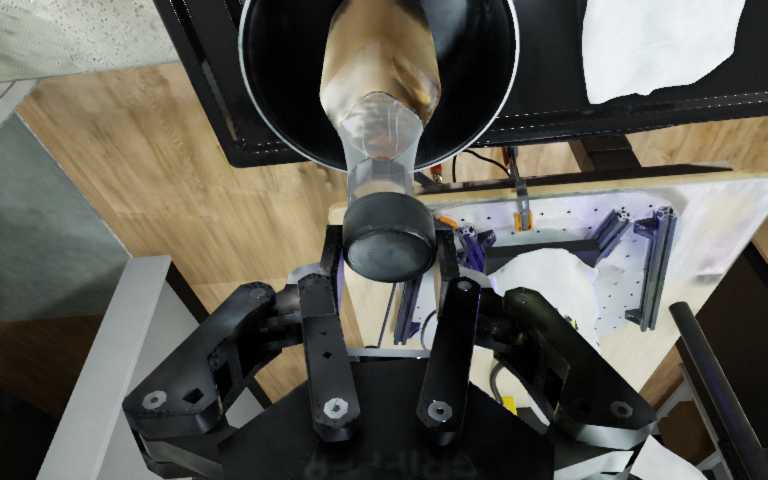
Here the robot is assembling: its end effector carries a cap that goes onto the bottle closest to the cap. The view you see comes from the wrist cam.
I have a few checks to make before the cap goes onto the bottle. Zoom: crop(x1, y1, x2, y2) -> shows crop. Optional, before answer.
crop(240, 50, 490, 300)
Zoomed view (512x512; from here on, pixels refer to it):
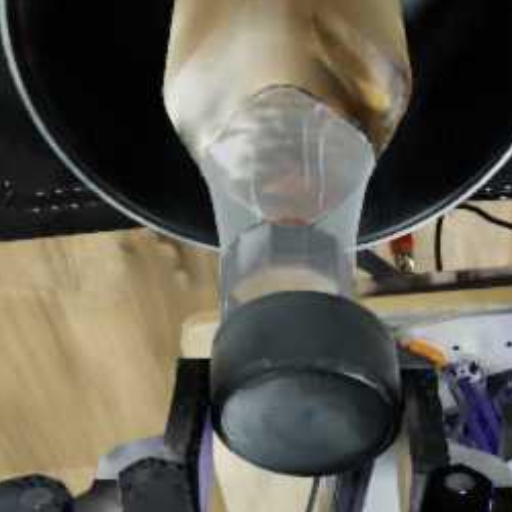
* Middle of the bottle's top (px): x=286, y=315
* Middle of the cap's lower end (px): x=304, y=353
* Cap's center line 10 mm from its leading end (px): x=305, y=389
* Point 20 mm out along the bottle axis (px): x=287, y=374
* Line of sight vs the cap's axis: 48°
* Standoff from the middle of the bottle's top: 32.2 mm
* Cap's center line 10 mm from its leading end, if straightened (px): x=305, y=389
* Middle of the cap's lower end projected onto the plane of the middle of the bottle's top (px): x=301, y=253
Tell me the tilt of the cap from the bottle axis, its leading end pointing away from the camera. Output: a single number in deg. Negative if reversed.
-1
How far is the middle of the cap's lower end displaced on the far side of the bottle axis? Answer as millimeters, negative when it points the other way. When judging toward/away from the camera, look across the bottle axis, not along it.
-20.1
